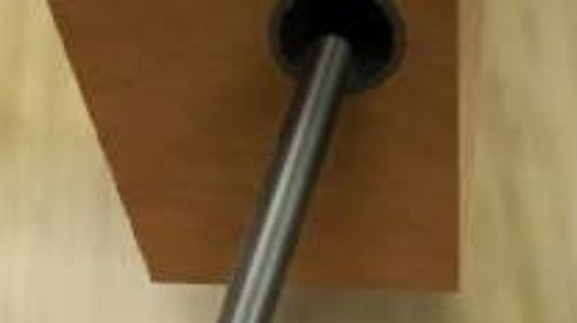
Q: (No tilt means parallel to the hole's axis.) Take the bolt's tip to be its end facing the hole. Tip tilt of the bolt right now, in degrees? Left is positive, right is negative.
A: -4°
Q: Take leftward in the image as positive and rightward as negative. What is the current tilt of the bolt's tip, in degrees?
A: -4°
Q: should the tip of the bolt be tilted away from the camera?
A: yes
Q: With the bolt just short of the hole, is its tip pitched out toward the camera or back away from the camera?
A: Out toward the camera
